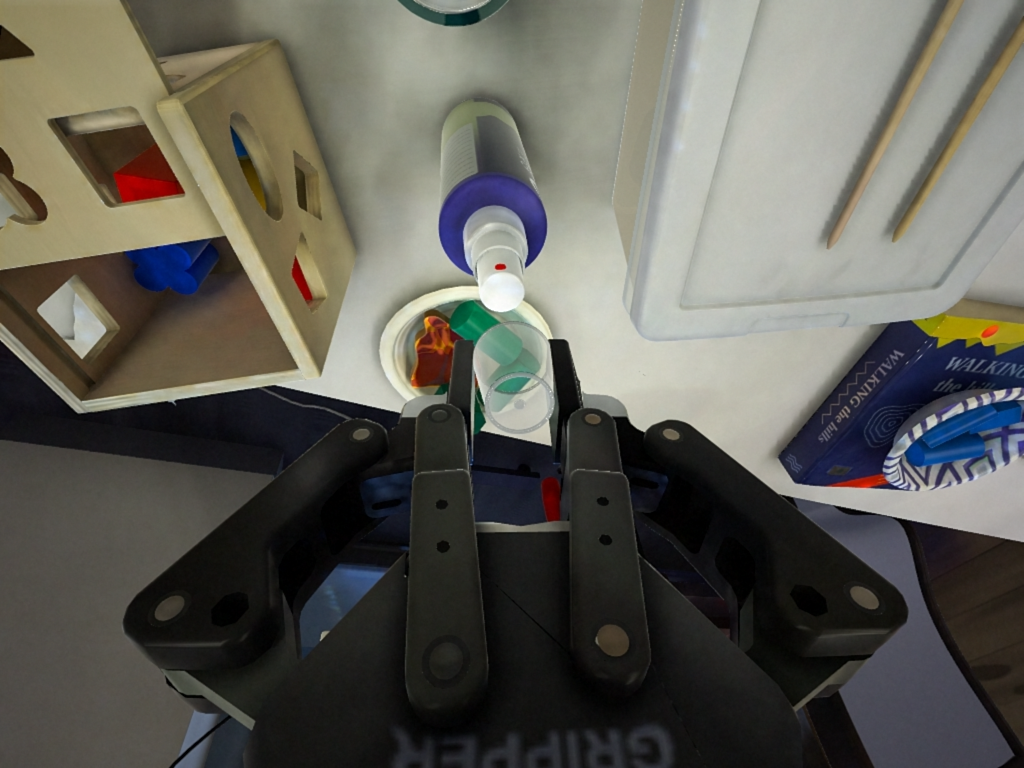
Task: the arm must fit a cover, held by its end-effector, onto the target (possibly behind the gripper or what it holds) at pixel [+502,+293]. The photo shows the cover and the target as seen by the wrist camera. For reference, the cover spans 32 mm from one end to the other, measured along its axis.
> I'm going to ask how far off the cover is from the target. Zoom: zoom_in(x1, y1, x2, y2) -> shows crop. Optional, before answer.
zoom_in(390, 200, 660, 470)
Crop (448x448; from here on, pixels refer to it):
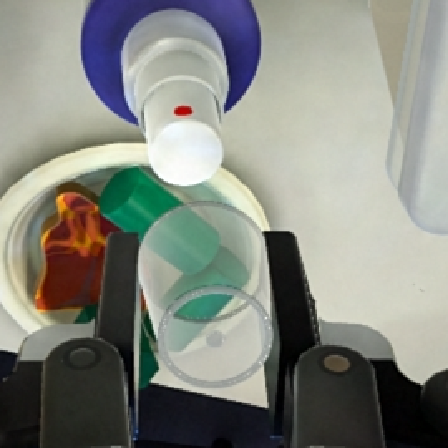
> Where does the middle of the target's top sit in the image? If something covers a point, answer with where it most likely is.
(186, 155)
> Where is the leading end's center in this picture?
(203, 263)
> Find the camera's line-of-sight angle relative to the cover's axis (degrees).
24 degrees
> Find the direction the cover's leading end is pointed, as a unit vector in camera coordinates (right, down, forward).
[-0.06, -0.44, 0.89]
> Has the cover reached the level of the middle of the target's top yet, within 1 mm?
No
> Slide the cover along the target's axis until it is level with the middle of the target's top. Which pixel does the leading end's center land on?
(187, 156)
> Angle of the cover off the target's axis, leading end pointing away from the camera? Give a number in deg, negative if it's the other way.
17
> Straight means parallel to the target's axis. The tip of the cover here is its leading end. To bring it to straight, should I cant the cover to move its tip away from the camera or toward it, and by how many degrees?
Tip toward the camera, 17°
